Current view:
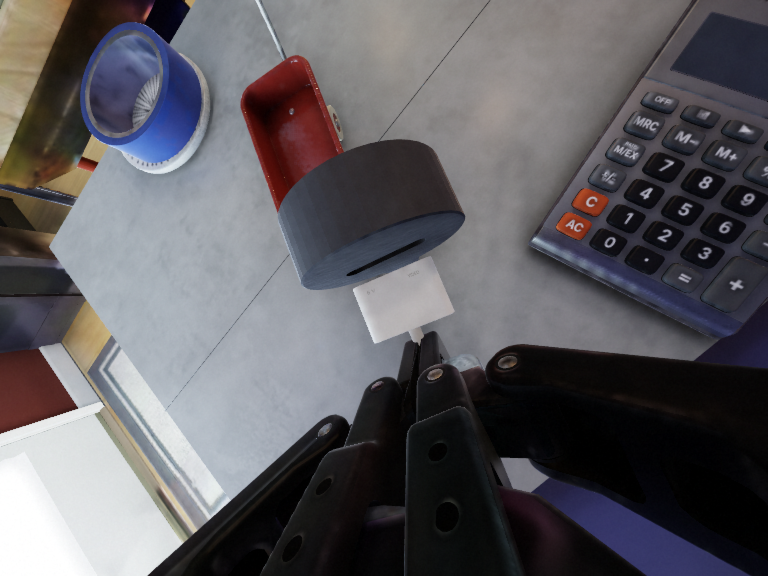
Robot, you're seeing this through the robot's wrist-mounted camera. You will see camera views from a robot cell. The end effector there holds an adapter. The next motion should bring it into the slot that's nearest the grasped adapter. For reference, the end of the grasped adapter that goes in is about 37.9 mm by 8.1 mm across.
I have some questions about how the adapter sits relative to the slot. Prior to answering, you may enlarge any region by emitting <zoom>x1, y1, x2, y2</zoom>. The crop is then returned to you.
<zoom>280, 210, 440, 370</zoom>
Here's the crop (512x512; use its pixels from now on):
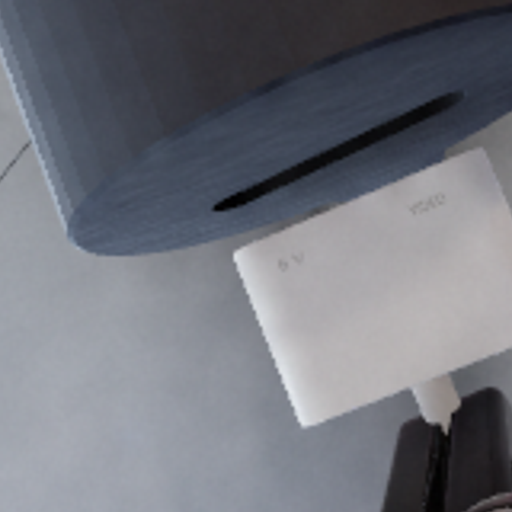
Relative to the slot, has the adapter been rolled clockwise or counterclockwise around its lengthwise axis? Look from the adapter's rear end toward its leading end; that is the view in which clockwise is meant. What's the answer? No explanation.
Clockwise
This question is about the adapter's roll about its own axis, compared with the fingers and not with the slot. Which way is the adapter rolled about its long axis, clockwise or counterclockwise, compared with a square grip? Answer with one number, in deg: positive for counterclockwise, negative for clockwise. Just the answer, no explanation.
-8
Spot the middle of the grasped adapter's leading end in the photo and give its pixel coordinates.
(355, 202)
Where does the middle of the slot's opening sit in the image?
(335, 154)
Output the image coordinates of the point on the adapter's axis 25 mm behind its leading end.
(425, 370)
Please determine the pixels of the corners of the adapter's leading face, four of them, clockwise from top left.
(227, 253), (482, 144), (480, 153), (242, 254)
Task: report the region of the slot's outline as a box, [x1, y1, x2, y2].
[213, 92, 466, 211]
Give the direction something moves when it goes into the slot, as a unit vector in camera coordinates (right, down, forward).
[-0.38, -0.92, 0.11]
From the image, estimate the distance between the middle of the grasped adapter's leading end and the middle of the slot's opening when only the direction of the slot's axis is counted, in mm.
6.9 mm
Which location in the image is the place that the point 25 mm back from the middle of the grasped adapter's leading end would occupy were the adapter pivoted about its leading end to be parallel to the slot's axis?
(425, 370)
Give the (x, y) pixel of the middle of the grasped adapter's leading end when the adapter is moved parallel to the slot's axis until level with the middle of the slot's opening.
(337, 157)
